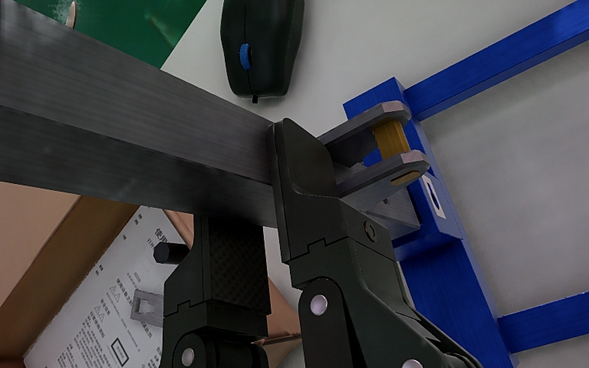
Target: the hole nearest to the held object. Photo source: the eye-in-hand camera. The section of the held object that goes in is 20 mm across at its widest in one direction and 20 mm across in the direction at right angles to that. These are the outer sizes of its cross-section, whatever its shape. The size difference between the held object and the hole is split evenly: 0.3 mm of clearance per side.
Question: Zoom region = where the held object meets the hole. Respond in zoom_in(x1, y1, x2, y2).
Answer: zoom_in(330, 120, 470, 260)
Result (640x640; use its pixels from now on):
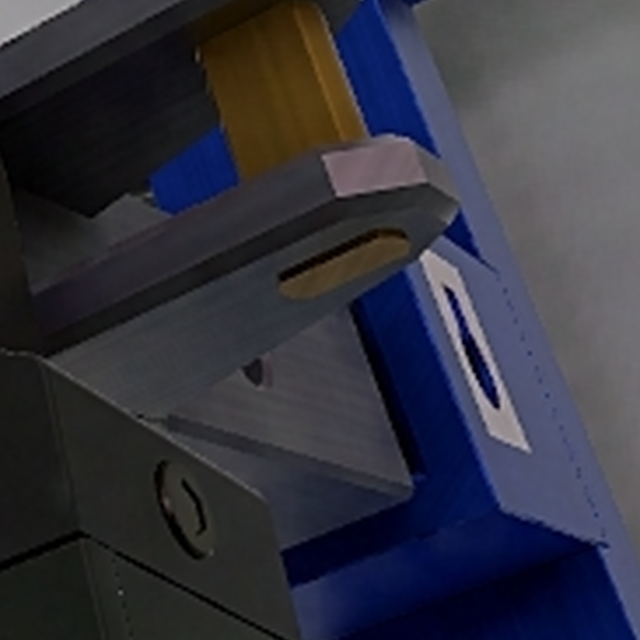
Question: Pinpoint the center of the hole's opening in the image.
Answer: (274, 408)
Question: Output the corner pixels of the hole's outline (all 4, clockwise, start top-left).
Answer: (137, 348), (339, 259), (421, 474), (209, 558)
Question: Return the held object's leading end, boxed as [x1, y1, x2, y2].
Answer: [153, 289, 420, 577]
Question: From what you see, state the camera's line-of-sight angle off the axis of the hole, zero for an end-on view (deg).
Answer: 20
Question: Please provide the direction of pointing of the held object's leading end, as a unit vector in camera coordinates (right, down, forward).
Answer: [0.55, 0.17, 0.82]
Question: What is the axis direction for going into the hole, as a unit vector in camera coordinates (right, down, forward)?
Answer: [0.50, 0.17, 0.85]
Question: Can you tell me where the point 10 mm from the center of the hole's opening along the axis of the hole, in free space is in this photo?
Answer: (237, 394)
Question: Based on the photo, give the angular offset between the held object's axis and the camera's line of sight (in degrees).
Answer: 24
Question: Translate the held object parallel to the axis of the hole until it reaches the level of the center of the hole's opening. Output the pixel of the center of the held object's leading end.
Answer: (298, 439)
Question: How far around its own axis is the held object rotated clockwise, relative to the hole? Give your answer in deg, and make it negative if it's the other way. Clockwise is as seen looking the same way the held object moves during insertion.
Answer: 0
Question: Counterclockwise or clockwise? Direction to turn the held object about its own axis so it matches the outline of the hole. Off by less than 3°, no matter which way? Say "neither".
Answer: neither
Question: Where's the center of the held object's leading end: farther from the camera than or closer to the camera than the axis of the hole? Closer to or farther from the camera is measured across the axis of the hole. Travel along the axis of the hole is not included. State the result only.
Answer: closer
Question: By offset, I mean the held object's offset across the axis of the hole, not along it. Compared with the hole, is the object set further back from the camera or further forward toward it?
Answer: Further forward
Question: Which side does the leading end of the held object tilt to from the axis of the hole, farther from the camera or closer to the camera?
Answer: closer
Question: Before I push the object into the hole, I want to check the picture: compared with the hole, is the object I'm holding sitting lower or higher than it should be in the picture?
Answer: lower
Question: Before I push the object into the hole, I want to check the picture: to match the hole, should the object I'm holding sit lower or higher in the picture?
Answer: higher
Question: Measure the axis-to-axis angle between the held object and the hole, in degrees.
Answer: 4
